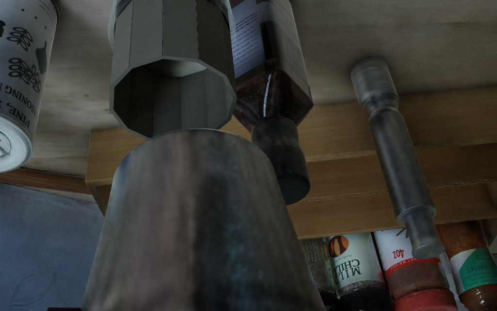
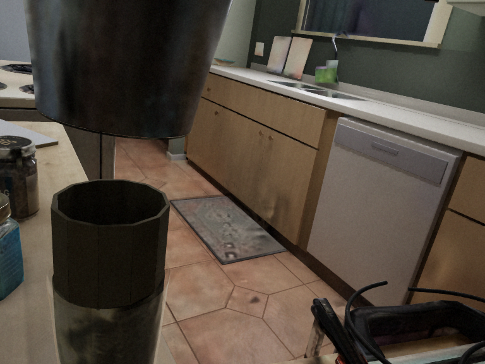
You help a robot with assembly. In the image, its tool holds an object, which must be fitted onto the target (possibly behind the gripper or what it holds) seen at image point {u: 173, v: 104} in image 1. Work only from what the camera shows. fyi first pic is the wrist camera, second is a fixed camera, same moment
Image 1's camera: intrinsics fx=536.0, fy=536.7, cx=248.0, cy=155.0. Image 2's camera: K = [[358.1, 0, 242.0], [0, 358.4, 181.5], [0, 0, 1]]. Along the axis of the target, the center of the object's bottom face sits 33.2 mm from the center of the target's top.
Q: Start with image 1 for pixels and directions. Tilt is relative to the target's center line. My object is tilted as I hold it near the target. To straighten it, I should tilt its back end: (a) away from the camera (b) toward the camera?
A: a
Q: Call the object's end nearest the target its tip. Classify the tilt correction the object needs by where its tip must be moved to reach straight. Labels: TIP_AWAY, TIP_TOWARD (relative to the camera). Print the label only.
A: TIP_TOWARD
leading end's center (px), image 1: (195, 185)
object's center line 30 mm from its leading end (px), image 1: (199, 274)
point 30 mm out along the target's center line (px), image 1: (174, 176)
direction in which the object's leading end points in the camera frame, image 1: [-0.10, -0.74, 0.67]
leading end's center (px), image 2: (118, 118)
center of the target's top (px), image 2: (113, 199)
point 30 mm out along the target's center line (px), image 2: (115, 122)
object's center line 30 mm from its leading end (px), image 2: (129, 23)
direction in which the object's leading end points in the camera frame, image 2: [-0.22, 0.92, 0.32]
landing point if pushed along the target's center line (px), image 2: (116, 206)
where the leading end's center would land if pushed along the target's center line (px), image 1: (192, 104)
